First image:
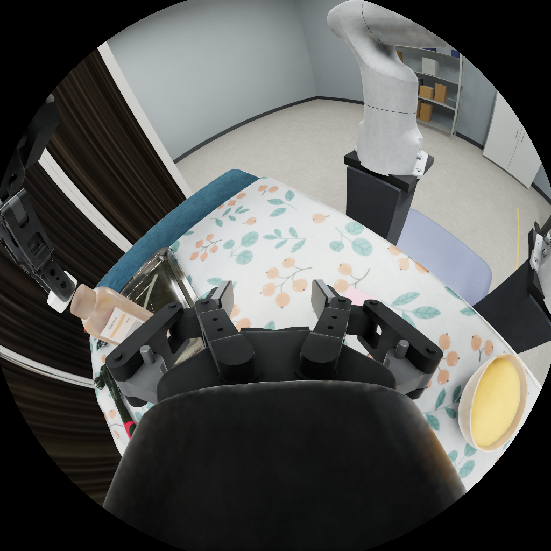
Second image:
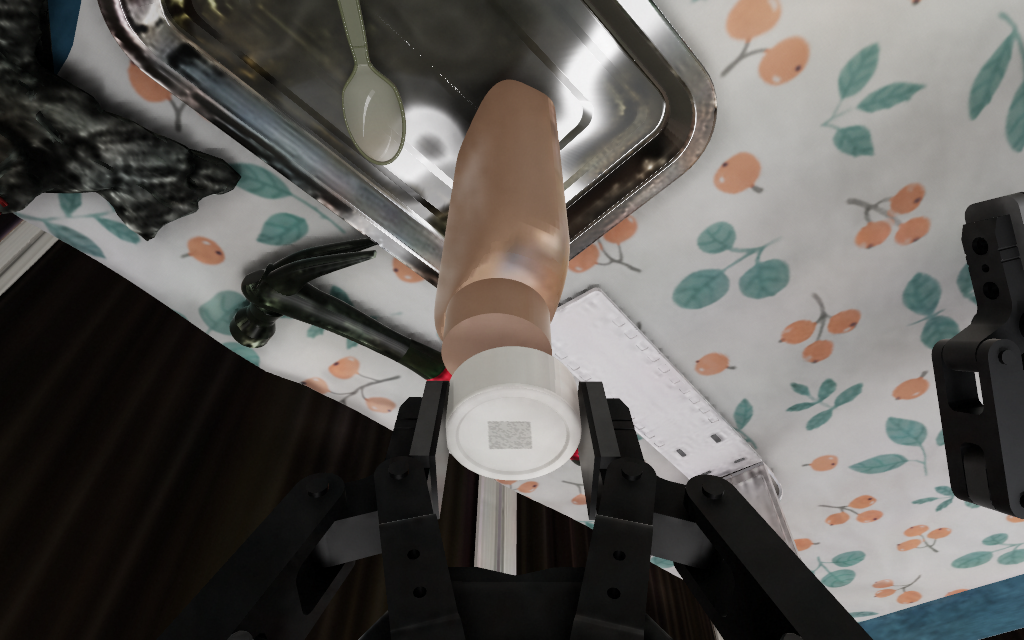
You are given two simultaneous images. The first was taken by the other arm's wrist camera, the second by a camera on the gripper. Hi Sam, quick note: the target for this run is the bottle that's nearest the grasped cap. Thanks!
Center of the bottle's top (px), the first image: x=77, y=298
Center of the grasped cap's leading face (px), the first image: x=67, y=295
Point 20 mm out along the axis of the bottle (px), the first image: x=63, y=290
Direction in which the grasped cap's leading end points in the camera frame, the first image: [0.21, 0.56, 0.80]
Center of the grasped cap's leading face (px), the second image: x=512, y=395
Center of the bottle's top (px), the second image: x=496, y=355
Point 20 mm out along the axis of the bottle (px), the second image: x=495, y=401
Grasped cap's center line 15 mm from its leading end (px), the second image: x=512, y=430
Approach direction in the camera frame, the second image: [0.01, -0.66, 0.75]
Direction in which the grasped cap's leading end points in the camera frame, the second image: [0.00, -0.60, 0.80]
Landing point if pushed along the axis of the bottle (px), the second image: x=512, y=363
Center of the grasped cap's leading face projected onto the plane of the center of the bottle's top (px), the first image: x=77, y=301

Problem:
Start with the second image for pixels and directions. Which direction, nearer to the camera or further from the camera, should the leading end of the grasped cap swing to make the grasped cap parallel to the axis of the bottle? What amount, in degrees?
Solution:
Nearer, 5°

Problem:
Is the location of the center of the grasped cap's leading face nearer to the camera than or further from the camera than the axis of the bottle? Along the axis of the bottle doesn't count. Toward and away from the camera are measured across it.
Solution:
Further

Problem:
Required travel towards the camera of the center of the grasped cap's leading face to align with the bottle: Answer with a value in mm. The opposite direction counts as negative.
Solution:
3.6
